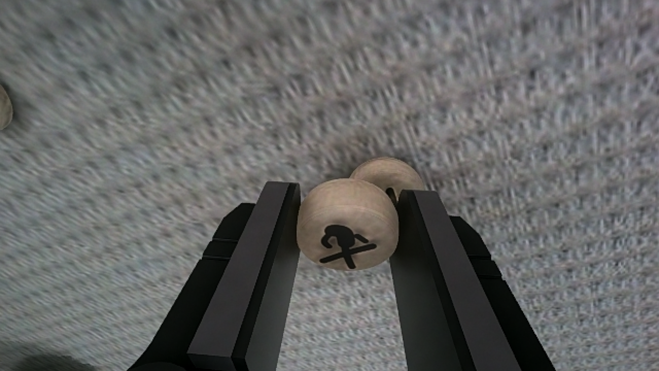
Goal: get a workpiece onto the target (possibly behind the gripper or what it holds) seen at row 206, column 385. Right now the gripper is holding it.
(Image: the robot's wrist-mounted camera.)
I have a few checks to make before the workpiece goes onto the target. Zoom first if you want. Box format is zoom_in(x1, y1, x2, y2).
zoom_in(170, 0, 470, 300)
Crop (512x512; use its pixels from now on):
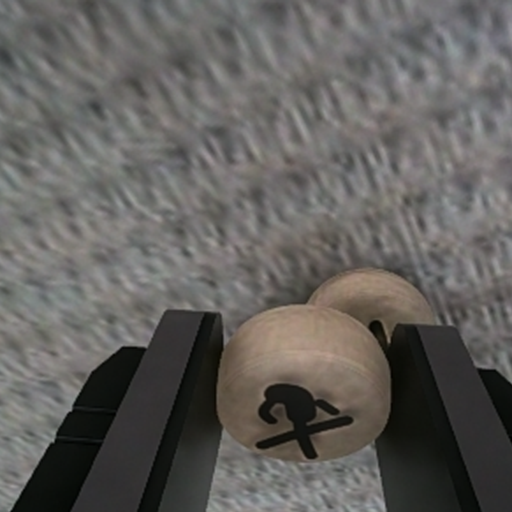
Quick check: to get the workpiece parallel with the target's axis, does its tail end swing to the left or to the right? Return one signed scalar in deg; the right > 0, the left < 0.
1
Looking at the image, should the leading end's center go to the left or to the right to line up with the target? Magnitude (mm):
Right, 10.8 mm
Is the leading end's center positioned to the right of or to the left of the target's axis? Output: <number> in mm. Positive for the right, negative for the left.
-10.8
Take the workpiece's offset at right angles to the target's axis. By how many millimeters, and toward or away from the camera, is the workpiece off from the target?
7.4 mm toward the camera.
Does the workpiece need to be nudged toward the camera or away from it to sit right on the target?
Away from it
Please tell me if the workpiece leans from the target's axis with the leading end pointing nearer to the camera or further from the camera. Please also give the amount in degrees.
Nearer, 10°
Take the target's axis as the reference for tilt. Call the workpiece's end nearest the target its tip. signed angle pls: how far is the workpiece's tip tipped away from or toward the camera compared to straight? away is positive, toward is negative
-10°
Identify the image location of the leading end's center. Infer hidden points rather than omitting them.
(302, 360)
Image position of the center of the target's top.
(368, 351)
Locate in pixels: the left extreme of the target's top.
(302, 357)
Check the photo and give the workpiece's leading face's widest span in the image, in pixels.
158 px
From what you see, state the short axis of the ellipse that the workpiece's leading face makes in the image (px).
109 px
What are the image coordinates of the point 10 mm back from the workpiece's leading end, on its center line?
(301, 414)
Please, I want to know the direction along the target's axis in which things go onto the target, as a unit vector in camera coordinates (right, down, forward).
[0.07, -0.51, 0.86]
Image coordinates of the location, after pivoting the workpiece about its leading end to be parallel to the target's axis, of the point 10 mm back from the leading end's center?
(301, 405)
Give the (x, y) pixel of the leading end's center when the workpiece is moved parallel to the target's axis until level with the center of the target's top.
(303, 322)
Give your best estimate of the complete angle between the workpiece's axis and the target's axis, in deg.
10°
